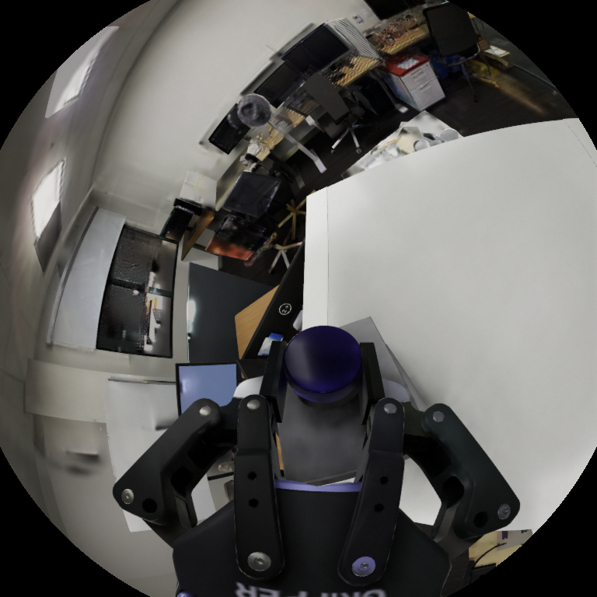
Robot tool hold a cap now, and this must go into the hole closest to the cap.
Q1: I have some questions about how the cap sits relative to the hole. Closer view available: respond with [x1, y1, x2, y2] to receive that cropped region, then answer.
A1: [280, 310, 400, 430]
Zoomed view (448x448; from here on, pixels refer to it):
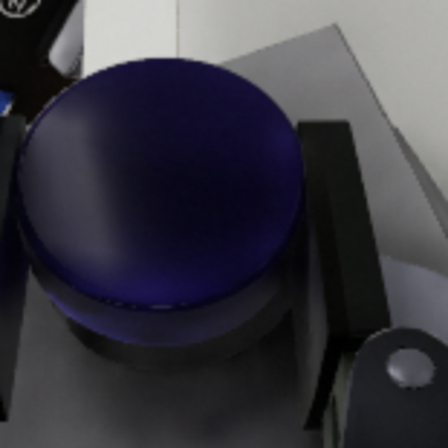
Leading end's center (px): (160,220)
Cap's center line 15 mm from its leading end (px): (161,171)
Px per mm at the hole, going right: 6.4
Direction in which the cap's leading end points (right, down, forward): [0.08, 0.69, 0.72]
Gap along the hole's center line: 8.9 mm
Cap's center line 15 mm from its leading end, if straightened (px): (138,164)
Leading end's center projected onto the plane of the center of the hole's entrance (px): (171,249)
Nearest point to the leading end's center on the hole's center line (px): (165,218)
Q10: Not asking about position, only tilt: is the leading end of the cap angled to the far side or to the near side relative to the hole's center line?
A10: Far side
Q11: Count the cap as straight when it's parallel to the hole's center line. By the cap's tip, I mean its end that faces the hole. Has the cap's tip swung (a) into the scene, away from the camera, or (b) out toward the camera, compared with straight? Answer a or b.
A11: a
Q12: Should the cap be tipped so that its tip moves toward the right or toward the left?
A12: Its tip should move toward the right.
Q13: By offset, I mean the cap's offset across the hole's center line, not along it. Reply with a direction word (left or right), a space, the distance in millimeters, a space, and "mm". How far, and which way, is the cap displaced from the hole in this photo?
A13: left 0.8 mm
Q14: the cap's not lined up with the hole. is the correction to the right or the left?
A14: to the right
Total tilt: 13 deg
